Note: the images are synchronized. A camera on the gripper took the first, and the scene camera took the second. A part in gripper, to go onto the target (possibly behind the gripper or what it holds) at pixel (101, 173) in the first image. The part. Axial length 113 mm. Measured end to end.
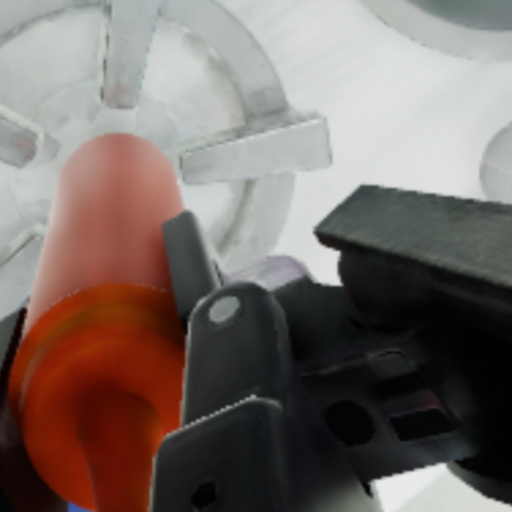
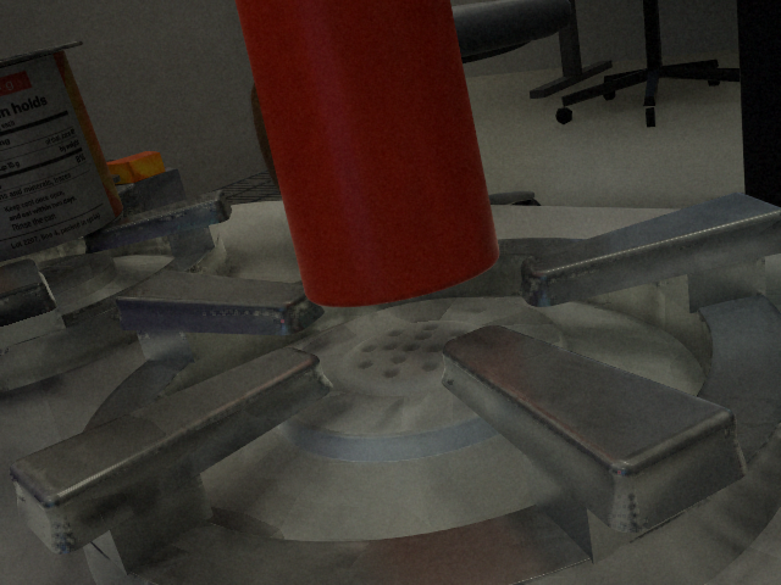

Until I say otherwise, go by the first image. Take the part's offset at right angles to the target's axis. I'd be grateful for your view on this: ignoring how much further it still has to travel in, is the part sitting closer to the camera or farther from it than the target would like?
farther

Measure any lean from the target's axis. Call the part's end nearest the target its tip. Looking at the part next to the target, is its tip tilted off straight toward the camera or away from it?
Its tip is tilted off away from the camera.

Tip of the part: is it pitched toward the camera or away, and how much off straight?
Away, 3°

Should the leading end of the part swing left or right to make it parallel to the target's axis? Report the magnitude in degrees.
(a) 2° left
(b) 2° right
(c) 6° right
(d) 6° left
d

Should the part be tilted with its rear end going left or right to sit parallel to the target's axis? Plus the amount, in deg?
right, 6°

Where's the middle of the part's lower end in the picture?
(117, 191)

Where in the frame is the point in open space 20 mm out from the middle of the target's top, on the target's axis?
(108, 198)

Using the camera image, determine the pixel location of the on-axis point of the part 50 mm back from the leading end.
(119, 279)

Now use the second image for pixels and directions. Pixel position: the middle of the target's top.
(414, 346)

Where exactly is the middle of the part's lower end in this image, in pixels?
(403, 277)

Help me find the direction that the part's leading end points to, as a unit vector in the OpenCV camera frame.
[0.21, 0.95, 0.23]

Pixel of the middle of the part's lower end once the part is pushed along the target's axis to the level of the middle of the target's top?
(418, 352)

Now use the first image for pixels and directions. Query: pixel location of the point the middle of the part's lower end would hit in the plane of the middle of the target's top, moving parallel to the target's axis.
(111, 173)
